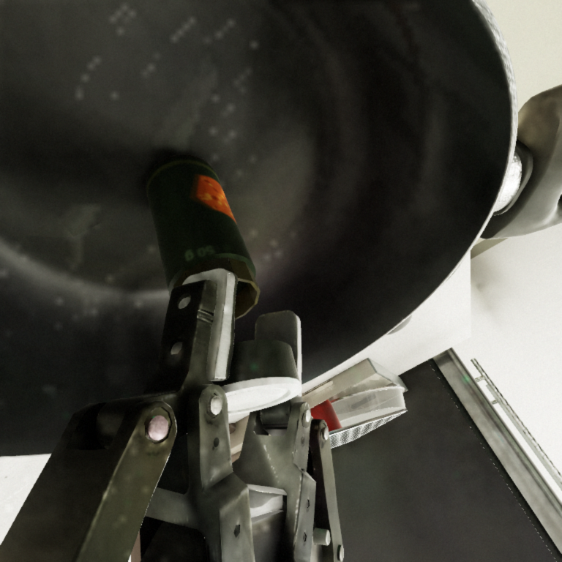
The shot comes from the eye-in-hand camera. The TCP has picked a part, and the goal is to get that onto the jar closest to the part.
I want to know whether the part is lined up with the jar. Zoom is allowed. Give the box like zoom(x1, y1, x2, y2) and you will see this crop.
zoom(120, 240, 360, 480)
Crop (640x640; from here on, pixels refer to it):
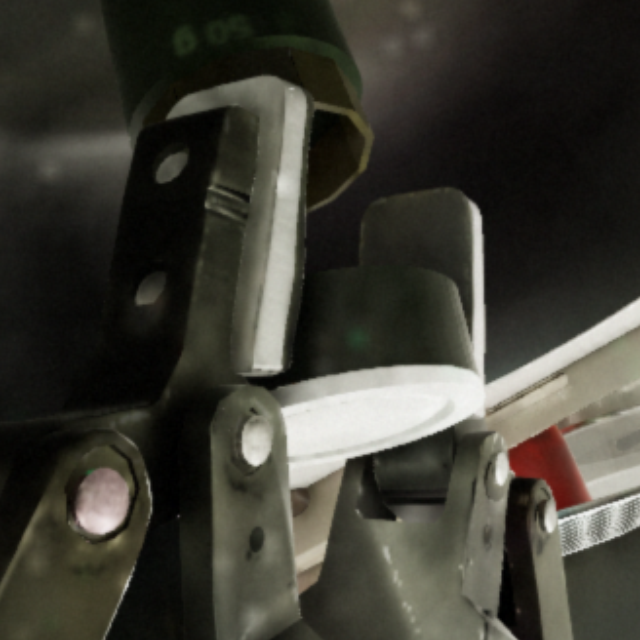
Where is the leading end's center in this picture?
[322, 326]
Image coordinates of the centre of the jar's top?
[269, 173]
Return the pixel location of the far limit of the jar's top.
[285, 224]
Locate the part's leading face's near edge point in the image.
[305, 274]
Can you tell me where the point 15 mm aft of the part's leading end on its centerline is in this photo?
[341, 433]
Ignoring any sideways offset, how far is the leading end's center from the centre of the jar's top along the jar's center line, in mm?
29 mm
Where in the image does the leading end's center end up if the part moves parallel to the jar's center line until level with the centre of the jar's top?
[270, 164]
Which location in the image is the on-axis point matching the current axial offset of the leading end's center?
[319, 333]
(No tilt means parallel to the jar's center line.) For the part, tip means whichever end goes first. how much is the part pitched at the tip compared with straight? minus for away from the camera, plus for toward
+3°
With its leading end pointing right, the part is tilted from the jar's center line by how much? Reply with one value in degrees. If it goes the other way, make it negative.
7
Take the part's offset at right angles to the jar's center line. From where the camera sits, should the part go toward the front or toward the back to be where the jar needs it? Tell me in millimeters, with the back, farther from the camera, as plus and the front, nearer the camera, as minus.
+2 mm
